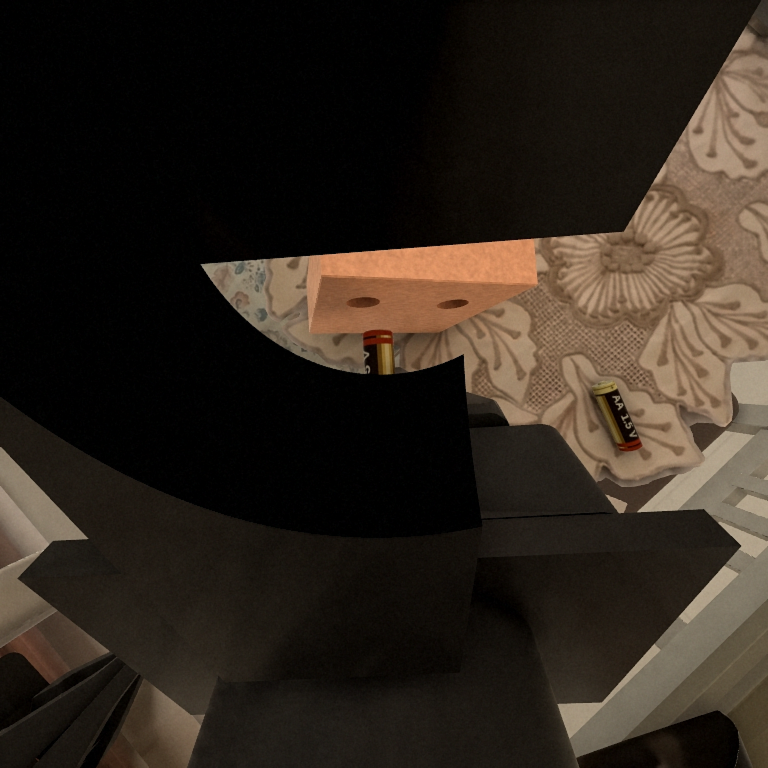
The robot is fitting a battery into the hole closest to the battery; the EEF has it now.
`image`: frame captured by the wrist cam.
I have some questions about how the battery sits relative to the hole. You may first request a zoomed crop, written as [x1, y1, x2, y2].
[310, 260, 460, 410]
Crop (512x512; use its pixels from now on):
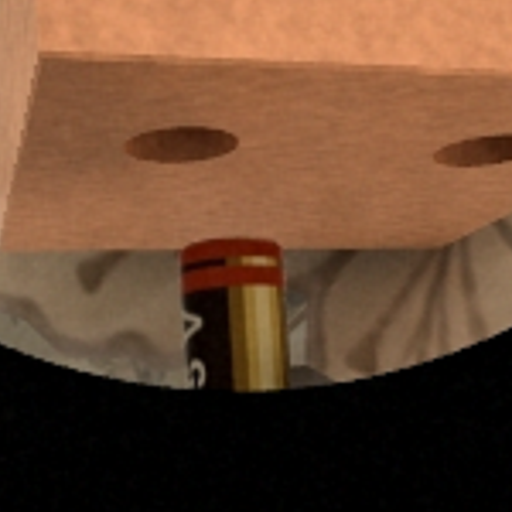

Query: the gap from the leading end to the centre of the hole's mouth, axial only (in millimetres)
14.8 mm

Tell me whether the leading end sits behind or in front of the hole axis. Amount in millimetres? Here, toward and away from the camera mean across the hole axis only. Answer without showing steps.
In front, 2.9 mm

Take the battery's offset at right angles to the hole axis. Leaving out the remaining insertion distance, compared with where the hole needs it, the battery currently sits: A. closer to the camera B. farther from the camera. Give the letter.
A

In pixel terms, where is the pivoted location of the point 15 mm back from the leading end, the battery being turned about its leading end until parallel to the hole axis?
[237, 355]

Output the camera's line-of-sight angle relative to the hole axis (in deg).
73°

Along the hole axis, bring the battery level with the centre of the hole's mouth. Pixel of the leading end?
[222, 136]

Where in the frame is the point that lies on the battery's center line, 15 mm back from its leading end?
[237, 356]

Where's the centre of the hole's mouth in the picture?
[181, 145]

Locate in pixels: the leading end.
[230, 245]

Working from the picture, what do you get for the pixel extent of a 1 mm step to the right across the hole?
7.3

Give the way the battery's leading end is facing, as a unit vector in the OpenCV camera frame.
[-0.07, -1.00, 0.02]
